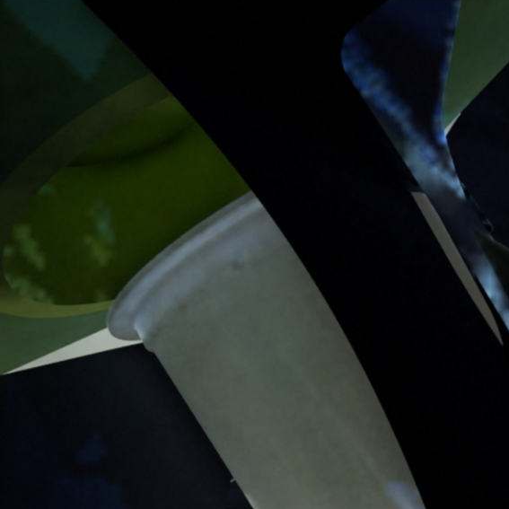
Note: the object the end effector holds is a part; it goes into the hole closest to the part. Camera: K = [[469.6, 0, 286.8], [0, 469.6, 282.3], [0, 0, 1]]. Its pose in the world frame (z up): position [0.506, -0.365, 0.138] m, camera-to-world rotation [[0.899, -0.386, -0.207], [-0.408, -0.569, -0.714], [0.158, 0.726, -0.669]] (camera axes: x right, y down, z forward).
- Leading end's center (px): [276, 249]
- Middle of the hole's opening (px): [211, 207]
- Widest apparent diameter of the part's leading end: 370 px
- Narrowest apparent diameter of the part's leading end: 94 px
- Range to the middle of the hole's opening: 6.6 cm
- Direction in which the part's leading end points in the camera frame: [-0.49, -0.85, 0.16]
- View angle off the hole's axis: 68°
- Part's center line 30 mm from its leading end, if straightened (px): [386, 434]
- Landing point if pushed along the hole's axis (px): [248, 203]
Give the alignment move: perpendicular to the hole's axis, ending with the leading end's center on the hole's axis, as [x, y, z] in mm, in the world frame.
[-3.5, 5.3, 4.5]
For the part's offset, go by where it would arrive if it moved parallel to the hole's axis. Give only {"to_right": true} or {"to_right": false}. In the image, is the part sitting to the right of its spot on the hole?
{"to_right": true}
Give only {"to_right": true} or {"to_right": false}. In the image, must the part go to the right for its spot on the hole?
{"to_right": false}
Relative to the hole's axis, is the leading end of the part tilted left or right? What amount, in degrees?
0°
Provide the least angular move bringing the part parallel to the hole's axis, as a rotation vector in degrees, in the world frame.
[0, 0, 0]
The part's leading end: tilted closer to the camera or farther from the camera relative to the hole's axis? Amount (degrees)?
0°
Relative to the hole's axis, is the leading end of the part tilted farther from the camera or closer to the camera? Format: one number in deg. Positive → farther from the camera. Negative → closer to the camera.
0
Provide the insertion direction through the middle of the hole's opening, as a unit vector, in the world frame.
[-0.16, 0.58, -0.80]
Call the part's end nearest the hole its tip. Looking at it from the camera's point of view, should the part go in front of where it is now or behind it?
front
